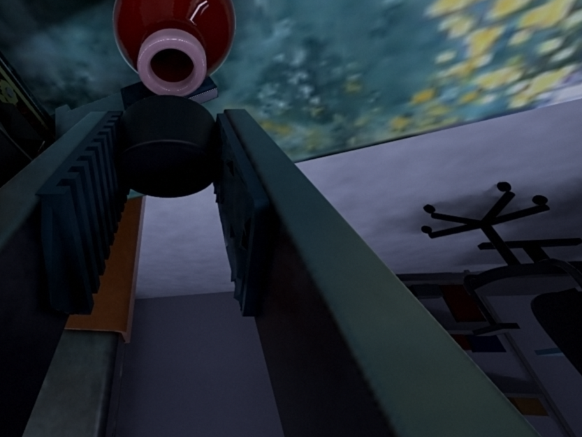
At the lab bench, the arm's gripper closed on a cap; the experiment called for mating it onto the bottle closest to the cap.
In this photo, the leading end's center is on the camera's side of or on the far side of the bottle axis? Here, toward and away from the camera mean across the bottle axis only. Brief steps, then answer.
Leading end at (167, 131), bottle at (171, 71)
Gap along the axis ≈ 21.9 mm
Pushed straight on, it lands at (170, 82)
Its miss has a component of 11.0 px away from the camera
Scale that way ≈ 2.67 px/mm
Offset = 11.0 / 2.67 = 4.1 mm
=> Far side

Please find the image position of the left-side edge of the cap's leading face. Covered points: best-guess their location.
(119, 128)

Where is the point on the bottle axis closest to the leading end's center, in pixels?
(168, 119)
